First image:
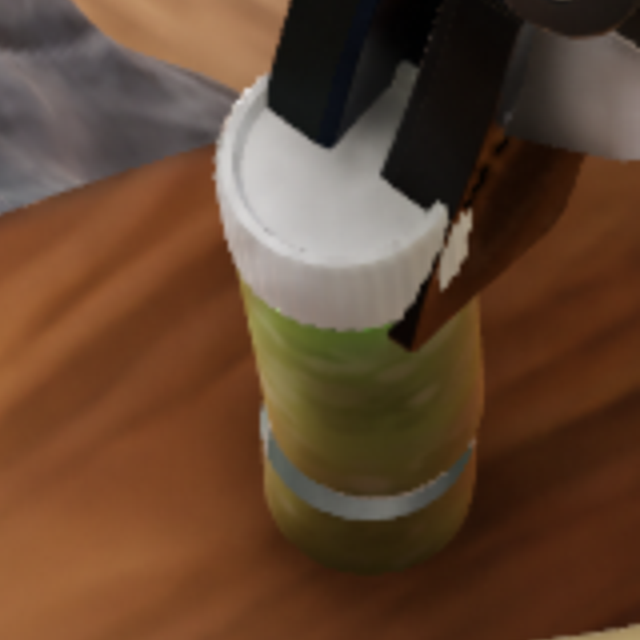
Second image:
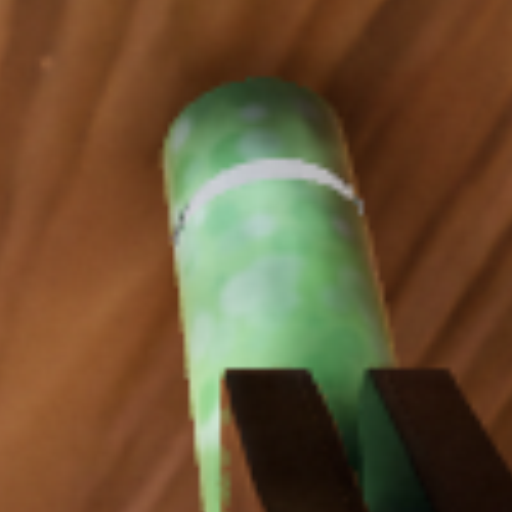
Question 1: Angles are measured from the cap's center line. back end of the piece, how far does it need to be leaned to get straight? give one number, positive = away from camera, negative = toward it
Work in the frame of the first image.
+3°
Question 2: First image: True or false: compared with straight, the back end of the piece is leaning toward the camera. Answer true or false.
true
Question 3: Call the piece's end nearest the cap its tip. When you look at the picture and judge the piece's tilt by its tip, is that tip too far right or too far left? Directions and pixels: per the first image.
The tip is too far right.
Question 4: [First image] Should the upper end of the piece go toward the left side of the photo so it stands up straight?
No
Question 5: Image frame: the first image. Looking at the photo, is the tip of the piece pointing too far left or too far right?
It's pointing too far right.
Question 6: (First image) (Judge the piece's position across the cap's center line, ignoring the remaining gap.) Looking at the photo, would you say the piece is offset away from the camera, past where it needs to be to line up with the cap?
Yes
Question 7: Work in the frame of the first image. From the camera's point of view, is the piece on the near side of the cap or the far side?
The far side.
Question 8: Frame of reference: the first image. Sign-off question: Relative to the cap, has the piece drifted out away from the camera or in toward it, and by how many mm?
Out away from the camera, 1.4 mm
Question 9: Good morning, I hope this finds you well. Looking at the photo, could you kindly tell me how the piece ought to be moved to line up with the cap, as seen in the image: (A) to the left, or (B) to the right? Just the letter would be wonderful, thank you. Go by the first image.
A
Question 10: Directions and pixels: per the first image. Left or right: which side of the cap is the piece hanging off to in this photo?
right
